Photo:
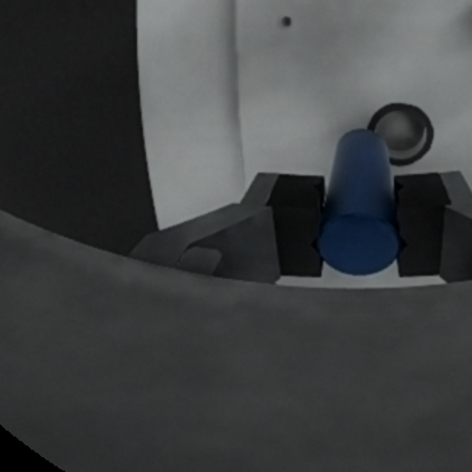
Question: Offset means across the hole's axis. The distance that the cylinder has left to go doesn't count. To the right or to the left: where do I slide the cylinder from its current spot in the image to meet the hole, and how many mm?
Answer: To the right, 11.6 mm
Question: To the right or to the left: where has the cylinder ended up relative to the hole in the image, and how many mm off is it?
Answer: To the left, 11.6 mm
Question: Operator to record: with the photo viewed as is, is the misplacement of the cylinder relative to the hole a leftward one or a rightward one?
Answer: Leftward
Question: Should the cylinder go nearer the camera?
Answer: Yes
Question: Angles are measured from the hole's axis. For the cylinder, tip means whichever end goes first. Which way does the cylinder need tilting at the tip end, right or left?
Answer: Right
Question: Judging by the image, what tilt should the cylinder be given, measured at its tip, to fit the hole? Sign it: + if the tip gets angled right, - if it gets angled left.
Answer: 4.0°
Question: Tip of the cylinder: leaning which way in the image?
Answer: Left
